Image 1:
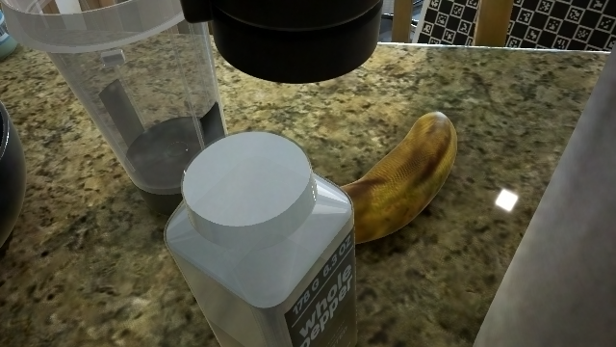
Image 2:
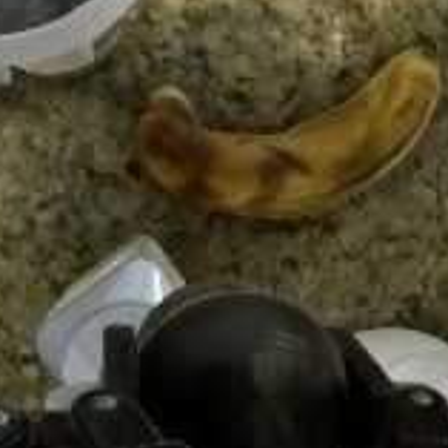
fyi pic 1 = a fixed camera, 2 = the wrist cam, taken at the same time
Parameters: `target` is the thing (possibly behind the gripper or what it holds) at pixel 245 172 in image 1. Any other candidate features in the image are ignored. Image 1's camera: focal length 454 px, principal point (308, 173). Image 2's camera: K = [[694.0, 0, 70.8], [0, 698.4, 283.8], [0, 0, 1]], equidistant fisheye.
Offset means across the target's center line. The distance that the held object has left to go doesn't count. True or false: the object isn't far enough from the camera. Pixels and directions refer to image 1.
False
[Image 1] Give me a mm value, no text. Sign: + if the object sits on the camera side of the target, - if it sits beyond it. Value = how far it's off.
-15.8
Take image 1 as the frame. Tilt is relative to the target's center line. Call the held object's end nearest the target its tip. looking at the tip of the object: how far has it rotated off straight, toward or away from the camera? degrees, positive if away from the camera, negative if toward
+4°
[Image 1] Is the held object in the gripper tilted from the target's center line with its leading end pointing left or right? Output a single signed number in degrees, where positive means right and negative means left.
-5
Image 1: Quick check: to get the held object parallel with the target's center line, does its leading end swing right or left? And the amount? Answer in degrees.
5° right
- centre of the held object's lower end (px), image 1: (296, 32)
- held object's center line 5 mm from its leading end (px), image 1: (296, 17)
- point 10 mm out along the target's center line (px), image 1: (239, 150)
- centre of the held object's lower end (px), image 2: (217, 366)
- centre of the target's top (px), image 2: (126, 374)
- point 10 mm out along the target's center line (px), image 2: (125, 382)
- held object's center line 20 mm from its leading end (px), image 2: (231, 394)
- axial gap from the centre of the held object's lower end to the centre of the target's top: 36.9 mm
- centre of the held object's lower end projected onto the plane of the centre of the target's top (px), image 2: (205, 335)
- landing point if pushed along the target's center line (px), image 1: (306, 128)
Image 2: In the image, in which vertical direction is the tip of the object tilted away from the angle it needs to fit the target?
Up
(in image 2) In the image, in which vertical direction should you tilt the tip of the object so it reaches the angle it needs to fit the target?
Down
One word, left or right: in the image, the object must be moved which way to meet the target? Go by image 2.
left
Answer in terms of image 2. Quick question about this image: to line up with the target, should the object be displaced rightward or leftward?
It should be displaced leftward.
